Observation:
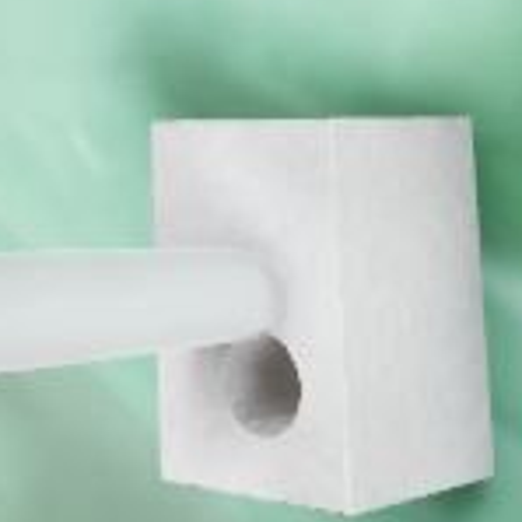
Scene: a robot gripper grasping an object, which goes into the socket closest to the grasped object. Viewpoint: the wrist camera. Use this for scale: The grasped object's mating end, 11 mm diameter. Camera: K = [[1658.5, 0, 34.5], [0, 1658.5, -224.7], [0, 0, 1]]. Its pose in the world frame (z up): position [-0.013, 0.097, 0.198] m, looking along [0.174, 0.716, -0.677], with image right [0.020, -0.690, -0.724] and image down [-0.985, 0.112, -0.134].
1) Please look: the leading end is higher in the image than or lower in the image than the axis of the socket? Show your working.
Leading end at (257, 291), socket at (260, 383)
Gap along the axis ≈ 1.4 mm
Pushed straight in, it lands at (264, 290)
Its miss has a component of 91.1 px toward the top of the picture
Scale that way ≈ 8.68 px/mm
Offset = 91.1 / 8.68 = 10.5 mm
=> Higher

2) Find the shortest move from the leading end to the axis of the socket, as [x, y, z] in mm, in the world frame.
[-10.9, 0.6, 0.0]

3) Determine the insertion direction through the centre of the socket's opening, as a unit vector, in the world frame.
[0.00, 0.00, -1.00]

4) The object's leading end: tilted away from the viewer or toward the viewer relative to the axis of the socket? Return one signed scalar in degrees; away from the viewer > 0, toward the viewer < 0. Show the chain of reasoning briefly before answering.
Leading end at (257, 291)
30 mm back along its center line: (91, 304)
If it were straight, that would be at (84, 312)
The difference has a component of 8.2 px toward the viewer
At about 6.45 px/mm, that's 8.2 / 6.45 = 1.3 mm
Its rear end leans asin(1.3 / 30) = 2° that way, so its leading end points away from the viewer
=> 2

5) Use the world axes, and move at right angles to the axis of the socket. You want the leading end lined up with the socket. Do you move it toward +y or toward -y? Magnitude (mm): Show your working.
Move toward the bottom of the picture ≈ 10.5 mm, along [-0.97, -0.23, 0.00]
Move away from the viewer ≈ 3.2 mm, along [-0.23, 0.97, 0.00]
y: 10.5 × -0.23 + 3.2 × 0.97 = 0.7 mm
=> 0.7 mm +y

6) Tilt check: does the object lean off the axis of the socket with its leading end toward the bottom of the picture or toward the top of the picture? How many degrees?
1° down

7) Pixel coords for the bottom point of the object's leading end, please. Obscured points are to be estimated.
(263, 331)

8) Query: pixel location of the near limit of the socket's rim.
(300, 378)

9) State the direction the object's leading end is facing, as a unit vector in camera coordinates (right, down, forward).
[0.70, 0.17, 0.70]

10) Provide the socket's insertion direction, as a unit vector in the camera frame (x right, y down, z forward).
[0.72, 0.13, 0.68]
